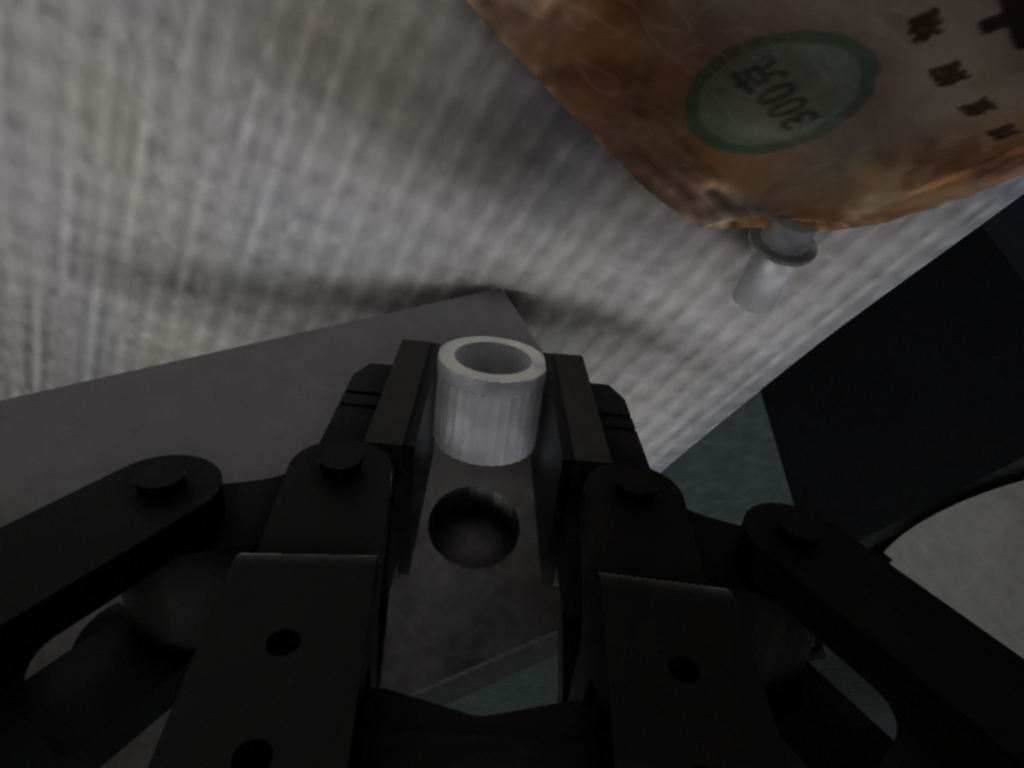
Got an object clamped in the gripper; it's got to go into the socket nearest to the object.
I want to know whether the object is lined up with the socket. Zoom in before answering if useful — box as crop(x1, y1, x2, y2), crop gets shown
crop(310, 320, 690, 700)
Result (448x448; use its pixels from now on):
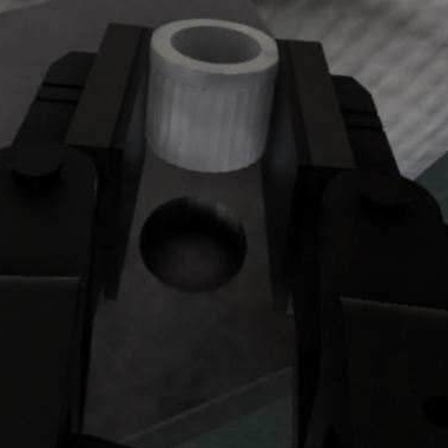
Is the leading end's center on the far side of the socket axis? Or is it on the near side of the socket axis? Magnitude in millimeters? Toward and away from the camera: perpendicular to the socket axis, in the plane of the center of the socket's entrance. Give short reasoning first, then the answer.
Leading end at (205, 141), socket at (193, 242)
Gap along the axis ≈ 31.2 mm
Pushed straight in, it lands at (194, 242)
Its miss has a component of 0.2 px to the near side
Scale that way ≈ 4.81 px/mm
Offset = 0.2 / 4.81 = 0.0 mm
So: 0.0 mm
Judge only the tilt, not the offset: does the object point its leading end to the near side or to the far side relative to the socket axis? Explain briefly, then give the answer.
If it were straight, the object would be seen about 37° from end-on
It's seen about 59° from end-on
Its rear end leans 59 - 37 = 22° to the far side, so its leading end points to the near side
So: near side
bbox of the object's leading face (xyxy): [145, 111, 265, 174]
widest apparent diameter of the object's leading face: 121 px
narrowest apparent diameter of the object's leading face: 63 px
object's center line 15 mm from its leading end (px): (215, 53)
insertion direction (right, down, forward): [-0.10, 0.66, 0.74]
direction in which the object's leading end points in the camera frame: [-0.11, 0.89, 0.44]
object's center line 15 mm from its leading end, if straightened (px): (212, 77)
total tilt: 22°
